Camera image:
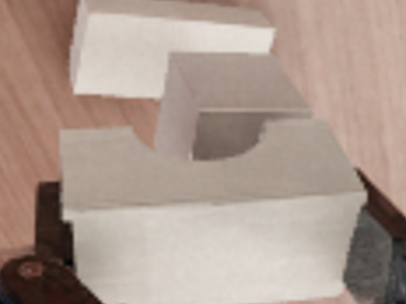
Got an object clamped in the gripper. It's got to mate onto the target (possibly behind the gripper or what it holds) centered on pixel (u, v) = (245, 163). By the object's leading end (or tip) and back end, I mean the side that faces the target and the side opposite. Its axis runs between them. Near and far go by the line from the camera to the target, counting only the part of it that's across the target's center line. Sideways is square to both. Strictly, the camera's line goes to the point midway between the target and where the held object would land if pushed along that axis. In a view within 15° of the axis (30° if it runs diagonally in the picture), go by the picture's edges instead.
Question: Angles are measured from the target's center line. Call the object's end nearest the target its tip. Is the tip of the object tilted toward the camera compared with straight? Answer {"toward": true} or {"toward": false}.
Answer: {"toward": false}

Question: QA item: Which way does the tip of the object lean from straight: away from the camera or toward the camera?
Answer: The tip leans 4° away from the camera.

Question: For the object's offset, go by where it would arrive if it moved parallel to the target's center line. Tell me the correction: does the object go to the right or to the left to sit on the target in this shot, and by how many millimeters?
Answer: To the right, 13 millimeters

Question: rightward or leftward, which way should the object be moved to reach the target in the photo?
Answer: rightward

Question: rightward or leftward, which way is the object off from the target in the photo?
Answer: leftward

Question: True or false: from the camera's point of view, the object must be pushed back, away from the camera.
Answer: True

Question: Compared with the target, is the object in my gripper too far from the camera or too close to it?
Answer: It's too close to the camera.

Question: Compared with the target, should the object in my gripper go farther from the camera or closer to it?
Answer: It should go farther from the camera.

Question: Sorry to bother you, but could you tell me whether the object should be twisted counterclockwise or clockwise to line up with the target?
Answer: Clockwise

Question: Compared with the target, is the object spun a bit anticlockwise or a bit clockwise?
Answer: anticlockwise

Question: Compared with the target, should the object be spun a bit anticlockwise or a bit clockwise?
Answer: clockwise

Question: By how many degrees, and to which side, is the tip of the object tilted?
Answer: 4° to the right

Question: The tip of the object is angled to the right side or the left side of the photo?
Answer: It is angled to the right side.

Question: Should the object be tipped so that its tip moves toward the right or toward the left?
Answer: Its tip should move toward the left.
